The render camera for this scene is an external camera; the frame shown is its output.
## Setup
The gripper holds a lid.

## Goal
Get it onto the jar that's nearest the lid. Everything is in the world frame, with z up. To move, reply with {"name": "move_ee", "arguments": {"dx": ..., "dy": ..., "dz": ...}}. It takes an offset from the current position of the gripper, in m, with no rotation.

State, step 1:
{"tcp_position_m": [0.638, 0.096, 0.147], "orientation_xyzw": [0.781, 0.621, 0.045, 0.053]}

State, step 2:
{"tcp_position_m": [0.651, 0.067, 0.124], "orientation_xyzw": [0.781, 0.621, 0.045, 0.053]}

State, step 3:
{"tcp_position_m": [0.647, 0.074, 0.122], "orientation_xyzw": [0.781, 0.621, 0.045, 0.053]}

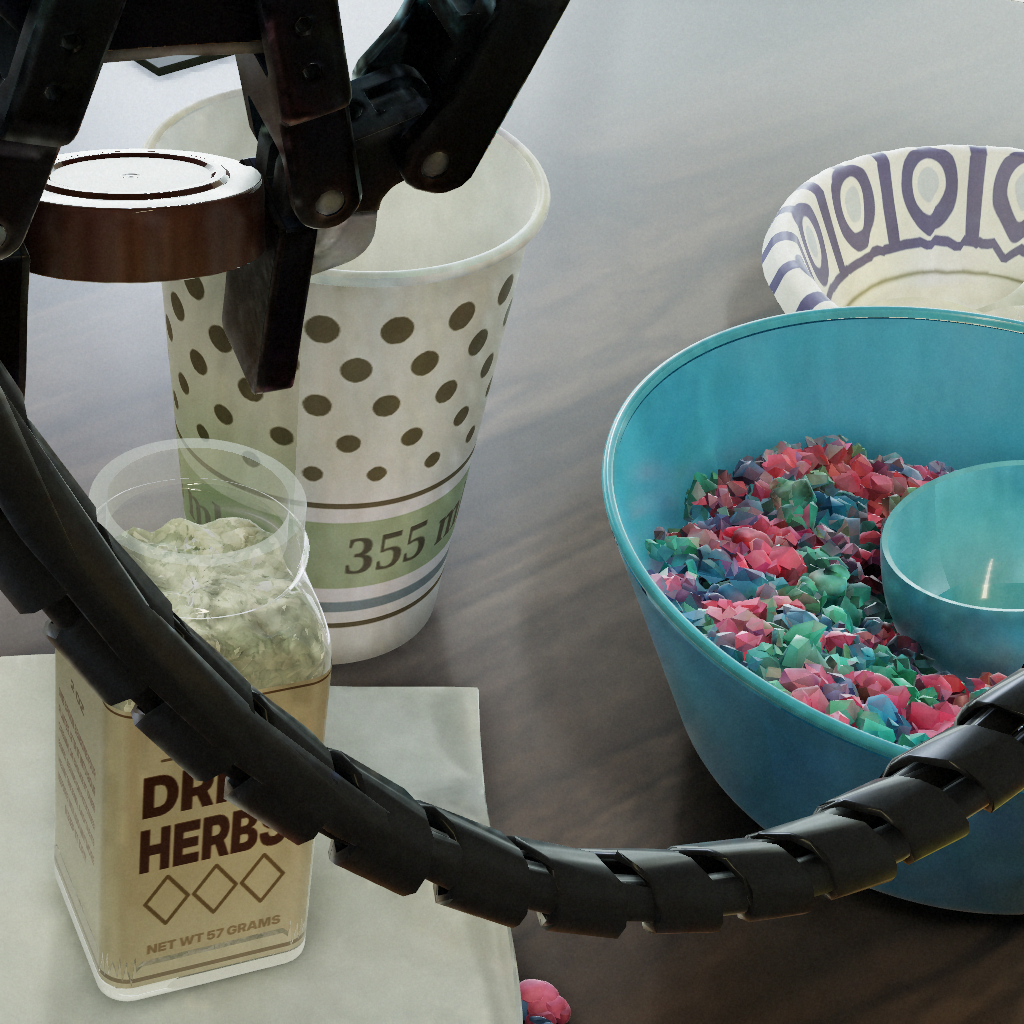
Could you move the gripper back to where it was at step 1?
{"name": "move_ee", "arguments": {"dx": -0.009, "dy": 0.022, "dz": 0.025}}
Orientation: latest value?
[0.781, 0.621, 0.045, 0.053]
